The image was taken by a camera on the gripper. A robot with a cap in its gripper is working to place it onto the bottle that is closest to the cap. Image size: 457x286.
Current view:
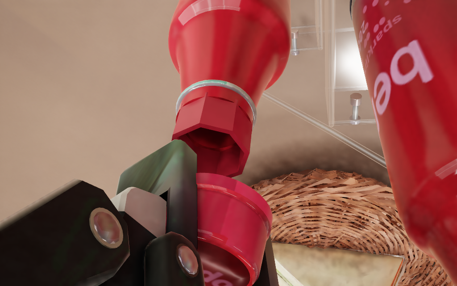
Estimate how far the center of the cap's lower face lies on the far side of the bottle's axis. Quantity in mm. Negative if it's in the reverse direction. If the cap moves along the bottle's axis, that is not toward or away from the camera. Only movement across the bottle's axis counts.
3.1

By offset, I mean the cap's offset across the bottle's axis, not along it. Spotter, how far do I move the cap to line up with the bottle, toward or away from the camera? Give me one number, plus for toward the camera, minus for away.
+3.1 mm

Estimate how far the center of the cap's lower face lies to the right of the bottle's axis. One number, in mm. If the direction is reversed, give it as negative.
5.5

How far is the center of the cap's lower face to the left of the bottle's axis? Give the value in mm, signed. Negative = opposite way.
-5.5

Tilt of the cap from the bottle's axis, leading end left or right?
right

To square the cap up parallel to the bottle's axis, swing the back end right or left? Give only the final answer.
right

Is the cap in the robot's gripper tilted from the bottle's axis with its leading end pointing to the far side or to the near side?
near side

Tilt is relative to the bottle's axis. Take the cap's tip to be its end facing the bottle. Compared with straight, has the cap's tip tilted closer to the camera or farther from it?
Closer to the camera.

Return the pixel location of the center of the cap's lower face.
(218, 209)

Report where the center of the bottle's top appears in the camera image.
(208, 155)

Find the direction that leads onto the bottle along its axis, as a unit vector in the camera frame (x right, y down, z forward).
[0.10, -0.68, 0.73]

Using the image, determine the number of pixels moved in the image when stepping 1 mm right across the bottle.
3.4

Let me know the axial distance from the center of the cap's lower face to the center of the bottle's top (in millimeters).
16.4 mm

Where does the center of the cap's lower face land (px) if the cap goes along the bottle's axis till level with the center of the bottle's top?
(225, 165)

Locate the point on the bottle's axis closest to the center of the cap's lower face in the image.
(199, 198)

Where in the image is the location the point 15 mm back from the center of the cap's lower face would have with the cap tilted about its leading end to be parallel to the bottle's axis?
(211, 258)
